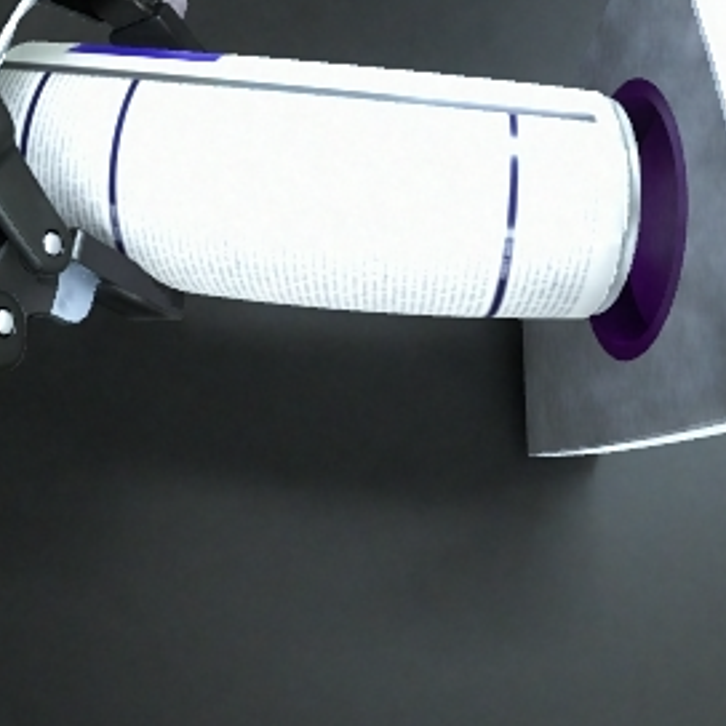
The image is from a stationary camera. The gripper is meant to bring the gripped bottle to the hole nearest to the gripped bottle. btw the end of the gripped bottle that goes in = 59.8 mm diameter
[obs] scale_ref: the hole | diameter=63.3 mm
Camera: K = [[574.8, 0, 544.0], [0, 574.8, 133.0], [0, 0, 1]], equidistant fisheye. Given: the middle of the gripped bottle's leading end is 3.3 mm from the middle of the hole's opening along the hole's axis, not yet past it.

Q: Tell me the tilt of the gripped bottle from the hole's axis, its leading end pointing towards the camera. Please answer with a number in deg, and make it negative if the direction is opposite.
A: -1

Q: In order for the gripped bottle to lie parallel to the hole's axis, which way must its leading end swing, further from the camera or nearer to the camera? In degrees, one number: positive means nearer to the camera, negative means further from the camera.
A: 1

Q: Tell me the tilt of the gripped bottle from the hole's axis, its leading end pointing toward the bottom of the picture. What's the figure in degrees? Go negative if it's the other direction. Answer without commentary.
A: 0

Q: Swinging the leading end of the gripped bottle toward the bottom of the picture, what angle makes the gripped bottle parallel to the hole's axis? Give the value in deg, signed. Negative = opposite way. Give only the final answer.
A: 0

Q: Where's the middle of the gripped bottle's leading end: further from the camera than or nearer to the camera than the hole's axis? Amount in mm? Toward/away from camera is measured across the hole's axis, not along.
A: Further, 9.8 mm
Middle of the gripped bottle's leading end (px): (597, 205)
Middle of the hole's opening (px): (621, 219)
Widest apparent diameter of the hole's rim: 251 px
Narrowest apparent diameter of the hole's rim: 95 px
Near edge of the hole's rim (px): (678, 223)
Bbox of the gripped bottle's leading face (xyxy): [565, 98, 641, 313]
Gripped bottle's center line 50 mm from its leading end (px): (406, 192)
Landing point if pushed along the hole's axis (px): (608, 206)
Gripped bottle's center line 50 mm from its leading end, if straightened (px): (406, 191)
